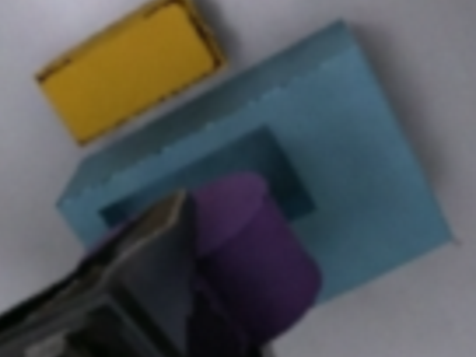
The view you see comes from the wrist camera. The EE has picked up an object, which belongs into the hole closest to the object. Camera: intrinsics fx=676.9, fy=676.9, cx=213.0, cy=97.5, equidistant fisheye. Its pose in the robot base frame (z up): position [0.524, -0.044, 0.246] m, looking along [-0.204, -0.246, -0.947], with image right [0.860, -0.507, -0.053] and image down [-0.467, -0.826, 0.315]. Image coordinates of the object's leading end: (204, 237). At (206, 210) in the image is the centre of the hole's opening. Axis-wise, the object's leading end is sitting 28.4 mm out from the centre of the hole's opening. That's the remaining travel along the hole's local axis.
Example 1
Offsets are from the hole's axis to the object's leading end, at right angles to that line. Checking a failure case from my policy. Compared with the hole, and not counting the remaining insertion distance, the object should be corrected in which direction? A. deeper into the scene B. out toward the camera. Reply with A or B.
A
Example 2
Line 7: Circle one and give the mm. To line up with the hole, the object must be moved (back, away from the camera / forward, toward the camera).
Back, away from the camera, 6.3 mm
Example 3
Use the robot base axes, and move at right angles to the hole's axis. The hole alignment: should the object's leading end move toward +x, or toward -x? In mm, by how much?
4.4 mm -x
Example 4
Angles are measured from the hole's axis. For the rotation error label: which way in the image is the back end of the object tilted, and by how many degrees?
Left, 5°
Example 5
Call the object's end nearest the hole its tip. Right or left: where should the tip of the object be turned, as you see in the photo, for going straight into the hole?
left
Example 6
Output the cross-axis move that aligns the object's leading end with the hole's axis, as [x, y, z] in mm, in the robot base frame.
[-4.4, -4.6, 0.0]
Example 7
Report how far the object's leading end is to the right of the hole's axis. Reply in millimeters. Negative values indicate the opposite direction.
+0.7
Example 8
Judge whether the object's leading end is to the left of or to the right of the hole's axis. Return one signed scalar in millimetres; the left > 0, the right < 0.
-0.7
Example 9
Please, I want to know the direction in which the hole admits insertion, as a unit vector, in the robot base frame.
[0.00, 0.00, -1.00]
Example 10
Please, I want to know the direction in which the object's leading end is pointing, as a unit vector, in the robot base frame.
[0.13, 0.03, -0.99]
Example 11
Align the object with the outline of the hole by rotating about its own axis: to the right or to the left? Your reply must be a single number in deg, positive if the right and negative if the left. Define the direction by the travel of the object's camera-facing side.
0
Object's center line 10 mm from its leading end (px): (199, 256)
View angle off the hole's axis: 28°
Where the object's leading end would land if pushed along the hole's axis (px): (210, 194)
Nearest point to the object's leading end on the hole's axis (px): (200, 254)
